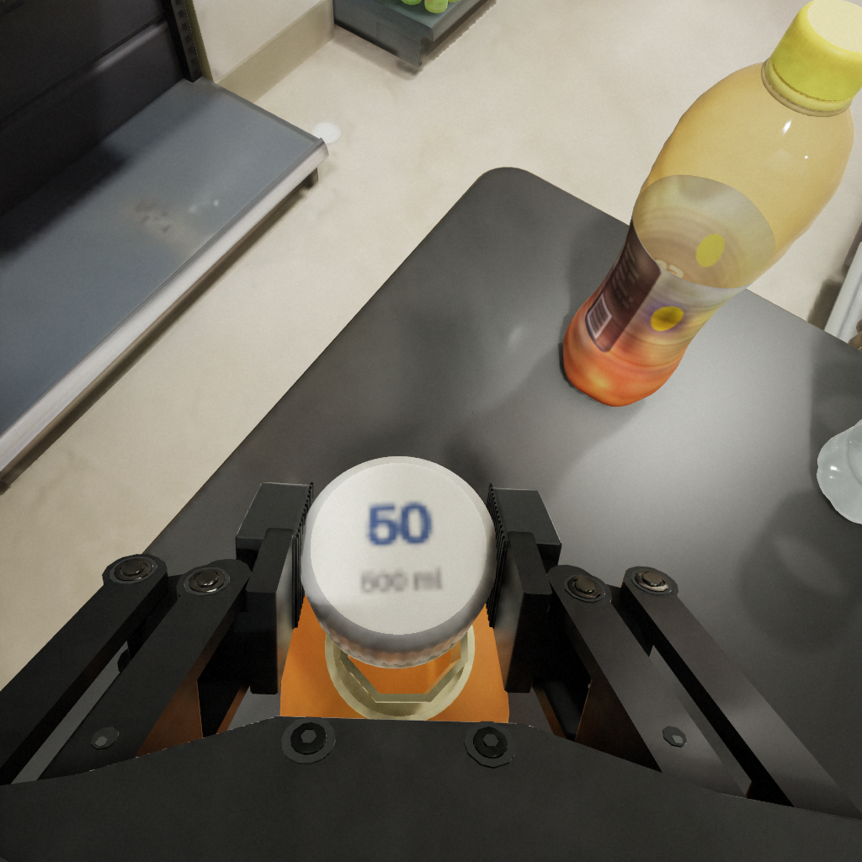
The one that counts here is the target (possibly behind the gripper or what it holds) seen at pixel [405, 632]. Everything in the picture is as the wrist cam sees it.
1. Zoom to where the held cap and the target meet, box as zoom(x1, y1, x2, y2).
zoom(190, 400, 560, 770)
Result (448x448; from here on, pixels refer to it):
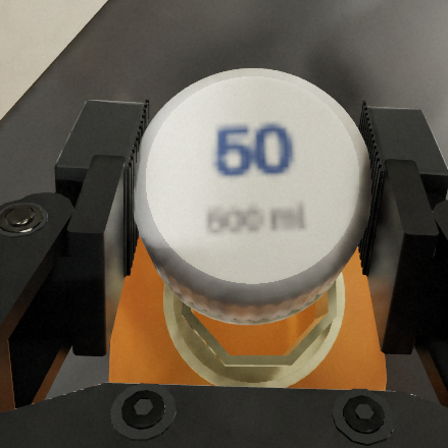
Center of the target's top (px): (260, 281)
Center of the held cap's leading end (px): (250, 213)
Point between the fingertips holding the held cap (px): (253, 141)
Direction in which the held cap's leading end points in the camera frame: [-0.07, 0.46, 0.88]
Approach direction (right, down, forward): [-0.09, 0.41, 0.91]

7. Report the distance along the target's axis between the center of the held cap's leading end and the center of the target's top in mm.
Hard to tell from nearly end-on: about 5 to 19 mm. A side view would settle it.
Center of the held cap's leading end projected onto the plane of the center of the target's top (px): (248, 226)
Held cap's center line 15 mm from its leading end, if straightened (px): (255, 191)

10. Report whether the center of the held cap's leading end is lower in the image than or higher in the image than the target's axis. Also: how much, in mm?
9 mm higher

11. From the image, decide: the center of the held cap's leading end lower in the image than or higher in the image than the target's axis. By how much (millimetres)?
9 mm higher

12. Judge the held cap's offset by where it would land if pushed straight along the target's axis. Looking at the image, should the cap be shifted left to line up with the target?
No

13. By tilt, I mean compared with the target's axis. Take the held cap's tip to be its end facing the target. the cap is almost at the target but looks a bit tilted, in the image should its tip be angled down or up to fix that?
its tip should be angled up.

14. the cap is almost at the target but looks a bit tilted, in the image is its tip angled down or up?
its tip is angled down.
